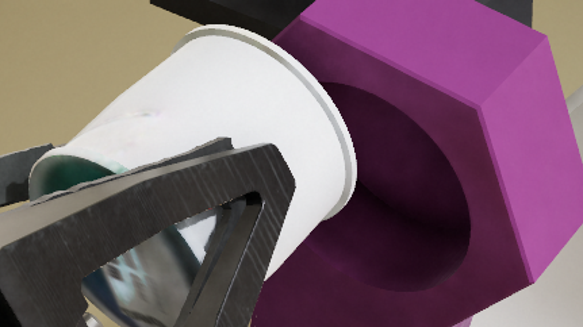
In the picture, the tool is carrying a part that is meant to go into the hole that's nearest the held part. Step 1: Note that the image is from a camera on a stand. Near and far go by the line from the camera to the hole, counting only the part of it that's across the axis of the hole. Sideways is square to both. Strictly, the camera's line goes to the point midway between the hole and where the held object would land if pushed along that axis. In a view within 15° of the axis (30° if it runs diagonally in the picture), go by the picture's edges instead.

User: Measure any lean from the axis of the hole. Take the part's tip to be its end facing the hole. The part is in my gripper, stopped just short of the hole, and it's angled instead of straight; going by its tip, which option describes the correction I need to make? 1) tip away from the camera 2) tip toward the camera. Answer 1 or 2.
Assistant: 1
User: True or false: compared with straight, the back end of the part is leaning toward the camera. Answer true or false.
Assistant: false
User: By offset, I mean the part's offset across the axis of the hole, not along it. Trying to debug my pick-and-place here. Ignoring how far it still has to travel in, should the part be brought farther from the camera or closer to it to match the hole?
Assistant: Closer
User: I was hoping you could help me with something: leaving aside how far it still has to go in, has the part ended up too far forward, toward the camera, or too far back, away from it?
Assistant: back
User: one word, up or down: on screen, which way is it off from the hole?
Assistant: up
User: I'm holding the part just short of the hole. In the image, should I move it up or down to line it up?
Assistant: down
